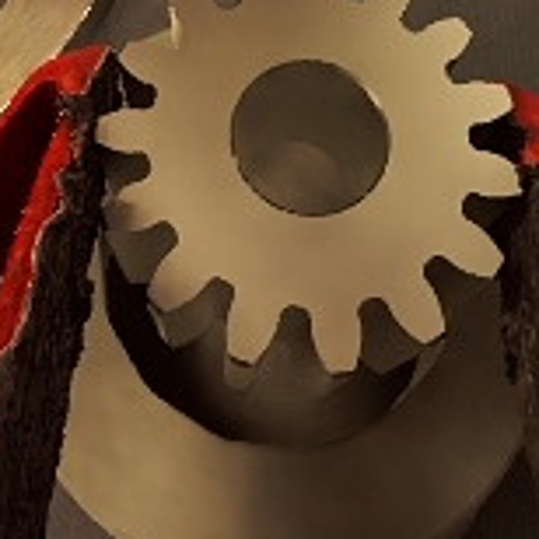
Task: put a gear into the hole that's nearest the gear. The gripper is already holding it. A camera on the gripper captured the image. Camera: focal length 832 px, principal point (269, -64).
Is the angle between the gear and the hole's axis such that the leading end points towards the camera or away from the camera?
Away
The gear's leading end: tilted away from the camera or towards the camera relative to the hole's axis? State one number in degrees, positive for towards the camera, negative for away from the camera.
-6
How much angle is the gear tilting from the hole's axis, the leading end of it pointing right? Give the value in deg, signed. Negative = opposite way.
0
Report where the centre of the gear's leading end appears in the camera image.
(291, 202)
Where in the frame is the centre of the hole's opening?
(280, 240)
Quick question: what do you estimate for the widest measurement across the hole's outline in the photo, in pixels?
372 px
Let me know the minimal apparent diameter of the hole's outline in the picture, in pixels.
352 px
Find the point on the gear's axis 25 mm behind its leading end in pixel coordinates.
(310, 134)
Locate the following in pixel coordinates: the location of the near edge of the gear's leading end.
(233, 388)
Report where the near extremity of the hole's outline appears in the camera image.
(219, 437)
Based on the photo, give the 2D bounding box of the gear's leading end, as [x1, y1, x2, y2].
[118, 46, 462, 397]
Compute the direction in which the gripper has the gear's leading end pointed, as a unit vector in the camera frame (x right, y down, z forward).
[-0.05, 0.53, 0.84]
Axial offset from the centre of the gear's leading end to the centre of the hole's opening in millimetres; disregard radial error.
11.9 mm
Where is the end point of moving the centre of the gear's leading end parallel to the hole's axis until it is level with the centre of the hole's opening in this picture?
(281, 234)
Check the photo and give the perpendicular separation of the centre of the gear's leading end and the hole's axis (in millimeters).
0.7 mm
